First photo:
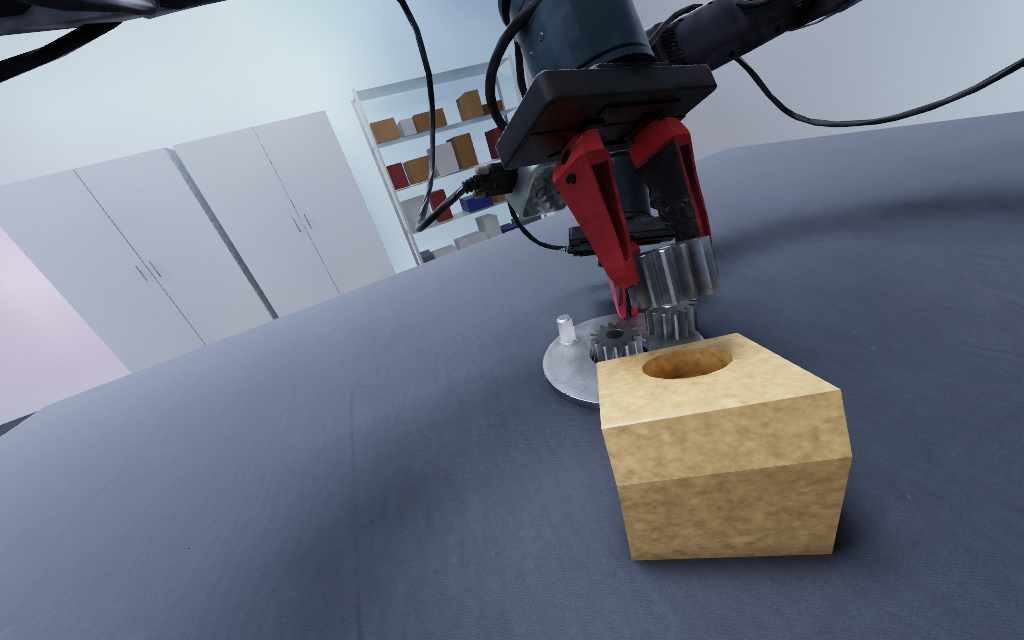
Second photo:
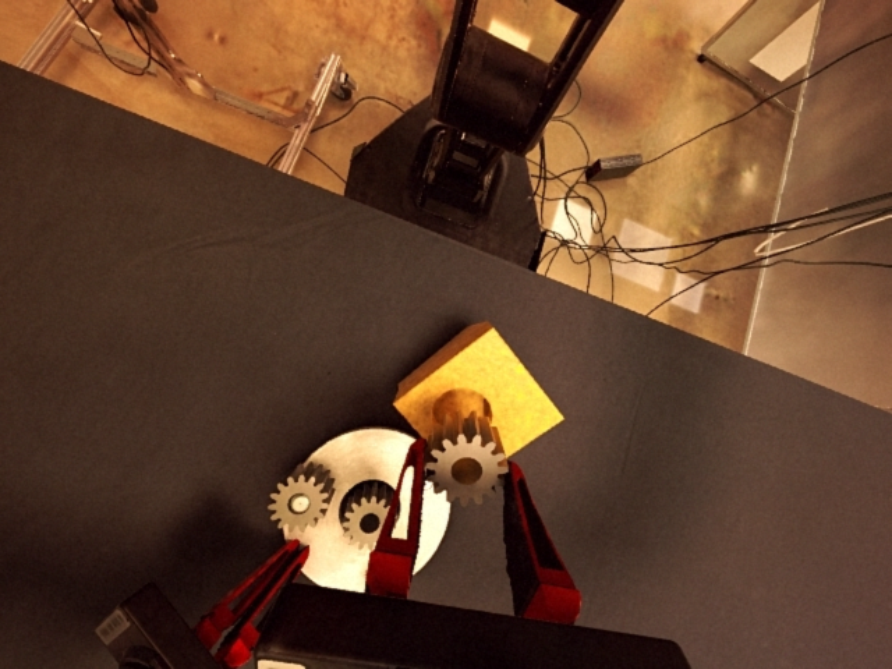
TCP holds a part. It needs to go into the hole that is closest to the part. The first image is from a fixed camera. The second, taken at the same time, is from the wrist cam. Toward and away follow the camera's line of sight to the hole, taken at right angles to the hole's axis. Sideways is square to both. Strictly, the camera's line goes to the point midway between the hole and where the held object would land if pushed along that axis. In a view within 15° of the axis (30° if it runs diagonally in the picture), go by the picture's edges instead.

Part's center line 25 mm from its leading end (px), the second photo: [466, 470]
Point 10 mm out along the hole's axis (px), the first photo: [680, 344]
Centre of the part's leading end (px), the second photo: [464, 442]
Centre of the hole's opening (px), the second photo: [461, 416]
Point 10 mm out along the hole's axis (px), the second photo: [462, 423]
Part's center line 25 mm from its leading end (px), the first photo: [662, 248]
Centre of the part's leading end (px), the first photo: [674, 296]
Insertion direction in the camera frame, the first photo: [0.28, 0.95, 0.13]

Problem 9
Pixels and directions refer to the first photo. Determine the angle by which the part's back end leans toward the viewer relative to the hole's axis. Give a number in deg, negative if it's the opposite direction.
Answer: 0

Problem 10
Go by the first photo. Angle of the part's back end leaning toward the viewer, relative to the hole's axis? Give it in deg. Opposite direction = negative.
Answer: 0
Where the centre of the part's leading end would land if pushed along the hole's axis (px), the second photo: [461, 413]

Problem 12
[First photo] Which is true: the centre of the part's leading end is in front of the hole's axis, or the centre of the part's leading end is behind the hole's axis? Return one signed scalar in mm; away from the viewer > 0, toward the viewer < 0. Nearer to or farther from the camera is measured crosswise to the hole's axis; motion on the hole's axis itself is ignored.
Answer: -1.2
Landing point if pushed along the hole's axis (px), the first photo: [689, 362]
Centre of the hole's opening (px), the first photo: [684, 362]
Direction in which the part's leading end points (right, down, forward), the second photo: [0.01, -0.22, 0.98]

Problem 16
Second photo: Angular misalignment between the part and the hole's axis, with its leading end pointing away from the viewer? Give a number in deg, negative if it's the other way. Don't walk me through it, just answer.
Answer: -1

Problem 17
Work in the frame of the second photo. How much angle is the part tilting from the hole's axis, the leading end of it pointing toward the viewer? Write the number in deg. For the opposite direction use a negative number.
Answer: 1

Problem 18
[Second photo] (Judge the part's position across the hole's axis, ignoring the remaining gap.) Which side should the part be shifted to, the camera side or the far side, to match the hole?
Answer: The far side, 2.6 mm.

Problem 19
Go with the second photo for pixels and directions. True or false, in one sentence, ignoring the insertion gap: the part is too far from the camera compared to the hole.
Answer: False, it is not too far from the camera.
